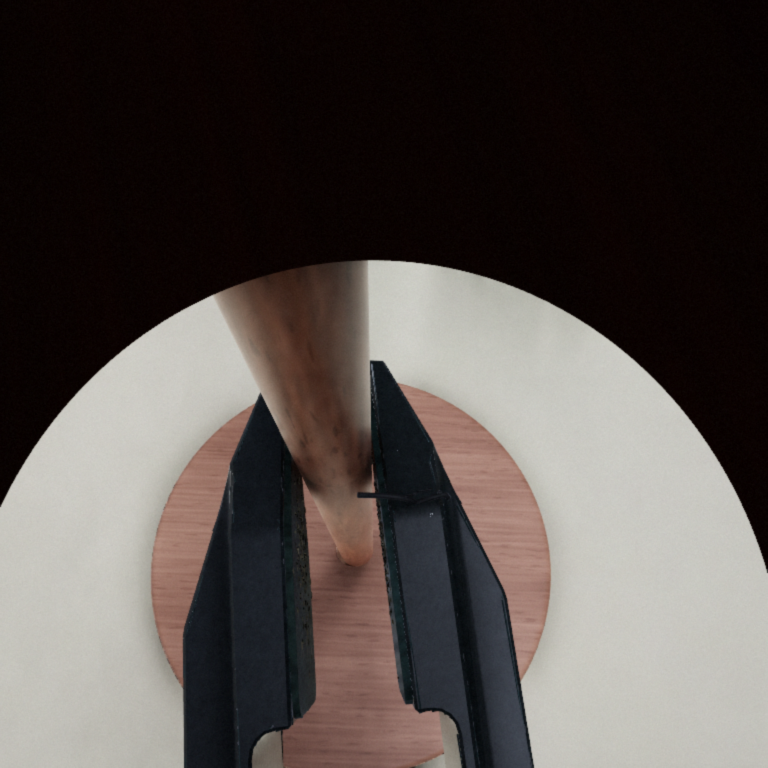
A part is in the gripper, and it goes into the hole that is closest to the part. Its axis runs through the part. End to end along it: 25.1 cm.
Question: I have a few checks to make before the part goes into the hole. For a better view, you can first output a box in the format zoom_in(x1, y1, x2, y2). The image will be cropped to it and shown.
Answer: zoom_in(300, 480, 420, 600)
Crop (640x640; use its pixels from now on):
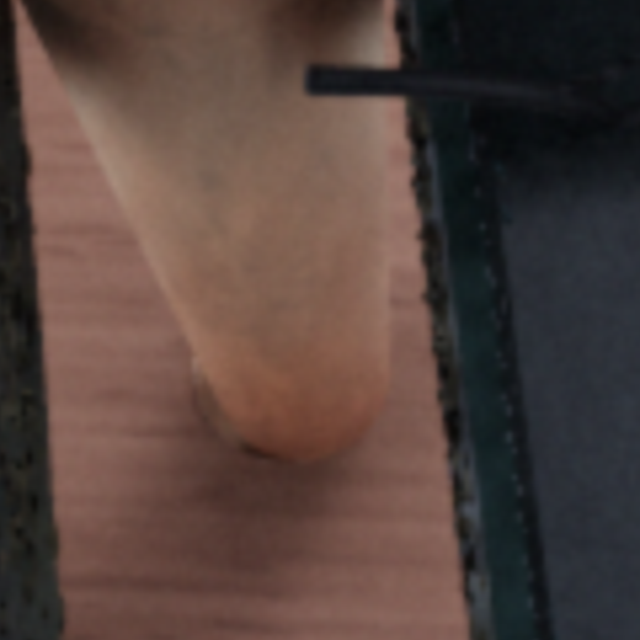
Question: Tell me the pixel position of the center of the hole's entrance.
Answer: (286, 365)
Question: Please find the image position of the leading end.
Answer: (302, 368)
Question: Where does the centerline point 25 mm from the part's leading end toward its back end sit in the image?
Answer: (292, 327)
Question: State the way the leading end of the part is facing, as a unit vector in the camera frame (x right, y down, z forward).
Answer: [-0.01, 0.33, 0.94]
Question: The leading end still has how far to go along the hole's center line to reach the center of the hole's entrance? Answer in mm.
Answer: 3.9 mm
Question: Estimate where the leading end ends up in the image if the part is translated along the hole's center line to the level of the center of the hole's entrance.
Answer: (301, 384)
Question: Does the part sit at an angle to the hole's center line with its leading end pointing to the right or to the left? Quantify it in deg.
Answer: right, 2 degrees
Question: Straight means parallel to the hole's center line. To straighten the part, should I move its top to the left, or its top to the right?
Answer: Top to the right
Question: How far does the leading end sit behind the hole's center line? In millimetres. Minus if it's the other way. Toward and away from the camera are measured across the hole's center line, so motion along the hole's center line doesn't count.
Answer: -1.3
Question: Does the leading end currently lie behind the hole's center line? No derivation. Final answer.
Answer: no
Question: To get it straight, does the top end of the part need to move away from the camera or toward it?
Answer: Away
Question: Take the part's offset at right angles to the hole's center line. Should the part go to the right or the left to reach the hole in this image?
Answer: The left
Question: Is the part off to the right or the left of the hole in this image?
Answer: The right
